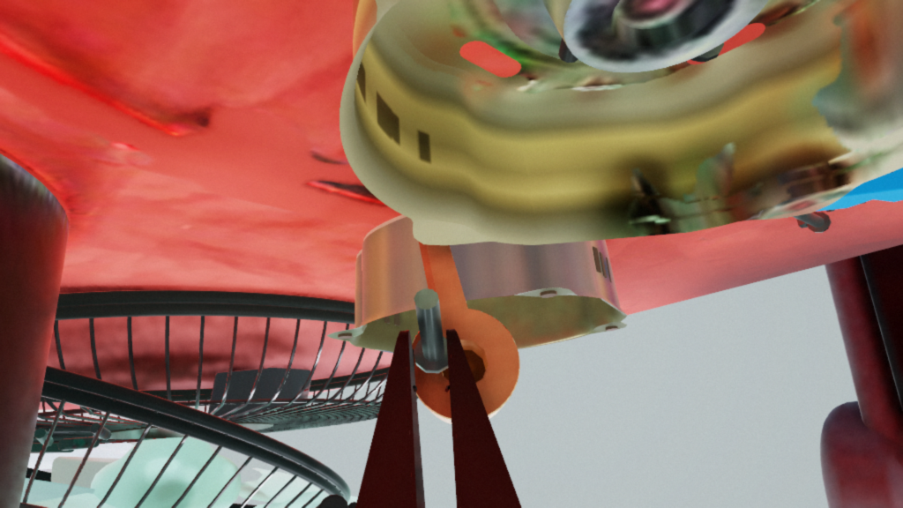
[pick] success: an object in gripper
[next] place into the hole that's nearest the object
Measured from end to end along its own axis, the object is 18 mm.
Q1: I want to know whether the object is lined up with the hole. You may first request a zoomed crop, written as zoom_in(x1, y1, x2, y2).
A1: zoom_in(360, 280, 510, 430)
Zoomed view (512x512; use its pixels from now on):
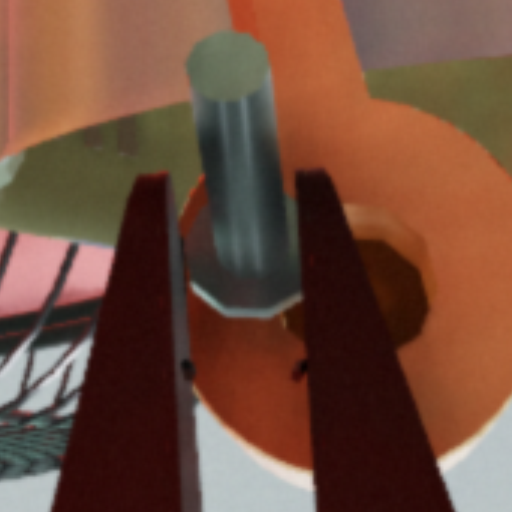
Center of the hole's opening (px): (355, 282)
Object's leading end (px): (256, 271)
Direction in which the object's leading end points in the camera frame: [0.04, 0.60, 0.80]
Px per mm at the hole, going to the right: 19.8
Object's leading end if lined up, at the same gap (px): (354, 254)
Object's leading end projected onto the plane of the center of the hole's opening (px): (265, 298)

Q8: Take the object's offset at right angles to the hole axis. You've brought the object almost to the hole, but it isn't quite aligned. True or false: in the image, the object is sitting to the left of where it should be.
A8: True

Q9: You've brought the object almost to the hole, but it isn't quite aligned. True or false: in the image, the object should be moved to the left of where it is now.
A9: False

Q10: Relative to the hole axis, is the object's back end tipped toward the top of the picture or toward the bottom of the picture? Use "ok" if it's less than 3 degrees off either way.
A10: Up

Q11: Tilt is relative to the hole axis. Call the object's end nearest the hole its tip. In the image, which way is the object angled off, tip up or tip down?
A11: Tip down

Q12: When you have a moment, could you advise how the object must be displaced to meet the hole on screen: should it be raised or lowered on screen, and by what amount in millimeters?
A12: Raised, 1 mm

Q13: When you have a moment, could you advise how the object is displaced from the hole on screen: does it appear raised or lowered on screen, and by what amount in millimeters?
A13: Lowered, 1 mm
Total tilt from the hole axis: 18 degrees
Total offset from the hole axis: 0.005 m
